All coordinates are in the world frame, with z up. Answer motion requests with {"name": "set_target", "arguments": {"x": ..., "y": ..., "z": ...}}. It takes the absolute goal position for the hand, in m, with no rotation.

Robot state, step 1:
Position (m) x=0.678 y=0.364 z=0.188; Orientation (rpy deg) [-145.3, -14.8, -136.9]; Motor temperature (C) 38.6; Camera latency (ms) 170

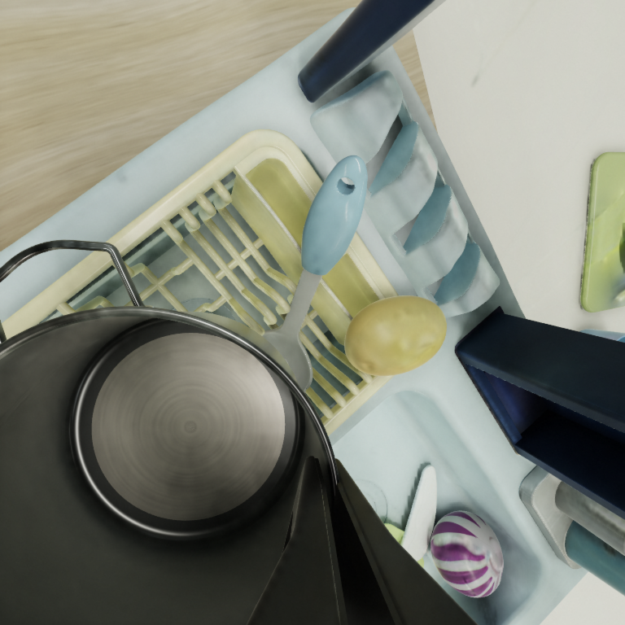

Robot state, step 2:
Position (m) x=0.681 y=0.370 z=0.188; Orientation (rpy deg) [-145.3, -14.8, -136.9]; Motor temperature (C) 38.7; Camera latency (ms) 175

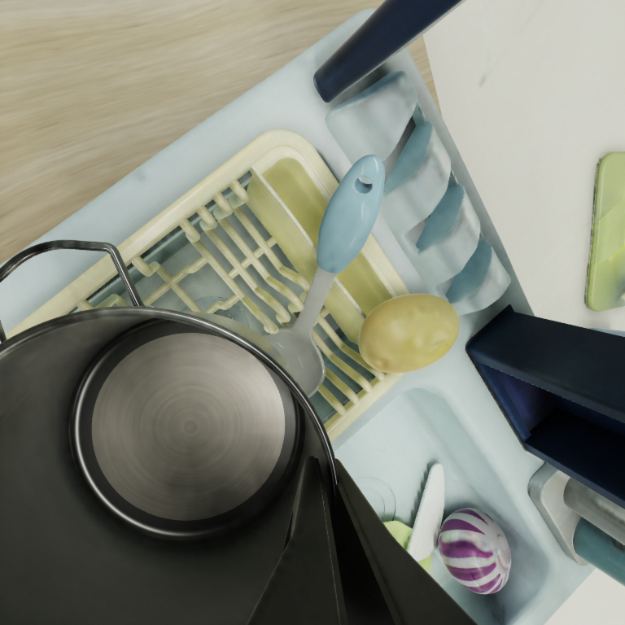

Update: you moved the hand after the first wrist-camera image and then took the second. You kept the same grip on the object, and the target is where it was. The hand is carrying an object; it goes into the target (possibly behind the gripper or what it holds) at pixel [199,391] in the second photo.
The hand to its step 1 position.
{"name": "set_target", "arguments": {"x": 0.678, "y": 0.364, "z": 0.188}}
